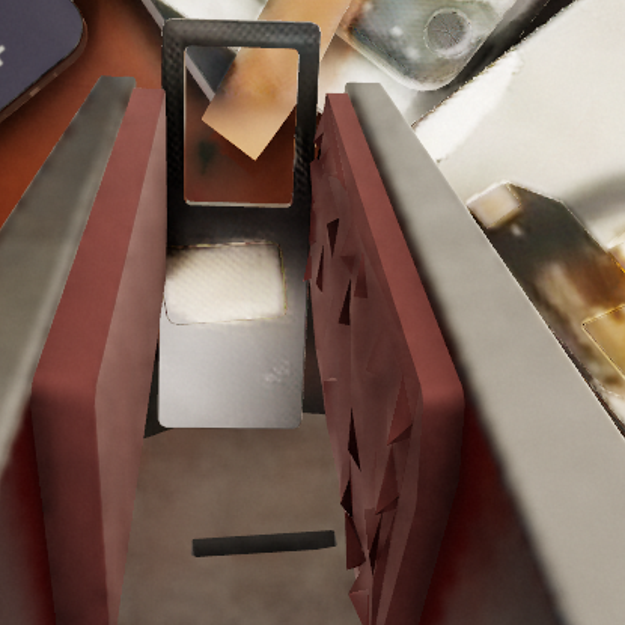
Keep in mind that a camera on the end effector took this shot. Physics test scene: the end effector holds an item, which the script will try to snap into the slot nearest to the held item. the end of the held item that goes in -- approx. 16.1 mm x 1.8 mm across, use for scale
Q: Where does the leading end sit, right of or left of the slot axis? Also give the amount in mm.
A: left, 2.7 mm

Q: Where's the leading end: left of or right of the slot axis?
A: left

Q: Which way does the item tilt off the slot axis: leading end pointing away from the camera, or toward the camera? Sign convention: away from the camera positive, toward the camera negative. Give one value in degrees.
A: 0

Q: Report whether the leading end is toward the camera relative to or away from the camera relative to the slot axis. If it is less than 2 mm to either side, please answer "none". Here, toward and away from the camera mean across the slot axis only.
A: toward

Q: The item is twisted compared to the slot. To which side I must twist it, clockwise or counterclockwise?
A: Counterclockwise

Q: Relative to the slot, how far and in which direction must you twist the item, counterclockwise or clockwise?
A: Twist it 2° counterclockwise.

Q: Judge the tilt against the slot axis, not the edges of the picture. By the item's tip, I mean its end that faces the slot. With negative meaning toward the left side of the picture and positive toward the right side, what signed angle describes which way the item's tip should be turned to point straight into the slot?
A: +6°

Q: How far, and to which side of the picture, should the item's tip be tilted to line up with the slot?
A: 6° to the right

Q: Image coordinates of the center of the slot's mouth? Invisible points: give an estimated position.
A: [263, 543]

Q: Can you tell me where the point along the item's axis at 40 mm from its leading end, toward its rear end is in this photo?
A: [236, 67]

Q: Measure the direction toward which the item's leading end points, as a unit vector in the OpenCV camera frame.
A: [-0.01, 0.98, 0.22]

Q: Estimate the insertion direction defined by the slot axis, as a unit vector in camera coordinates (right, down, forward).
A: [0.09, 0.97, 0.21]

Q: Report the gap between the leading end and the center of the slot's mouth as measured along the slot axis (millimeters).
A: 17.8 mm

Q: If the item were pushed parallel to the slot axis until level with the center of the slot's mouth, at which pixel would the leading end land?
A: [242, 565]
